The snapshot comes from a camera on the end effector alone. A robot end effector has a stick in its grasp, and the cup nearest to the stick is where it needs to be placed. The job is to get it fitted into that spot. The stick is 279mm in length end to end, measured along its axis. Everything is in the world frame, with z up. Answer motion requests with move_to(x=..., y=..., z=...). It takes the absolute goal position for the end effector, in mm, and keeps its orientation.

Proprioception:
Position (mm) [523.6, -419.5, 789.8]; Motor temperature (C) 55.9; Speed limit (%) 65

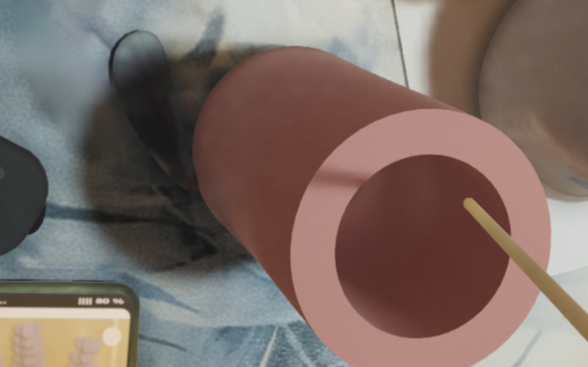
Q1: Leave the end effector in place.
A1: move_to(x=523.6, y=-419.5, z=789.8)
